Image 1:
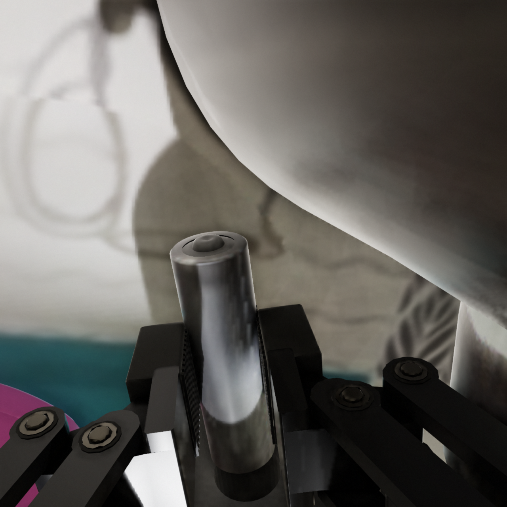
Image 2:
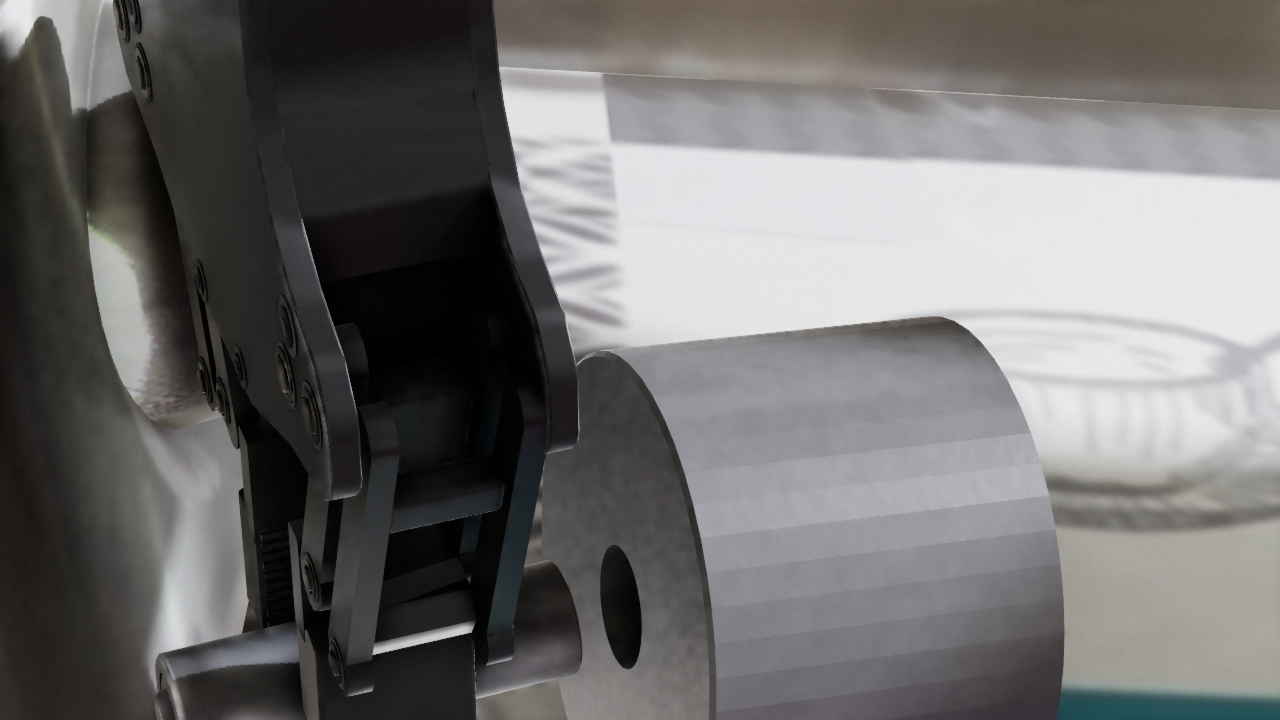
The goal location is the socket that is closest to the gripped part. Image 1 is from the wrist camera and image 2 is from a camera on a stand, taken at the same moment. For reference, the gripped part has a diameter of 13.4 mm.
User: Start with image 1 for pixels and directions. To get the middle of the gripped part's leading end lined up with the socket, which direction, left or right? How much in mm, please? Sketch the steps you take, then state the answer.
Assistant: Leading end at (242, 449), socket at (247, 470)
Gap along the axis ≈ 6.9 mm
Pushed straight in, it lands at (245, 470)
Its miss has a component of 1.7 px left
Scale that way ≈ 4.64 px/mm
Offset = 1.7 / 4.64 = 0.4 mm
So: 0.4 mm right

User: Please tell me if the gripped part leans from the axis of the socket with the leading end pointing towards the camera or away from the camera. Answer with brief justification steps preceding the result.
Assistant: If it were straight, the gripped part would be seen about 39° from end-on
It's seen about 45° from end-on
Its back end leans 45 - 39 = 6° away from the camera, so its leading end points towards the camera
So: towards
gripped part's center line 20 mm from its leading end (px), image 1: (229, 371)
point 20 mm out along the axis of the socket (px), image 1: (238, 405)
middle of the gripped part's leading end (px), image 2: (564, 616)
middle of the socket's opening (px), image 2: (620, 607)
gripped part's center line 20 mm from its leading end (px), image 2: (398, 656)
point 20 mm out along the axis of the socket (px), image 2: (455, 627)
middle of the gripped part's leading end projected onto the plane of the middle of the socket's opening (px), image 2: (621, 609)

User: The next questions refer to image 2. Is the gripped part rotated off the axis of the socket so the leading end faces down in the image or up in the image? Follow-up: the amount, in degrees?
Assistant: 6° up

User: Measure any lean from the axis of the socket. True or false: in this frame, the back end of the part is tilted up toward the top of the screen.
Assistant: False
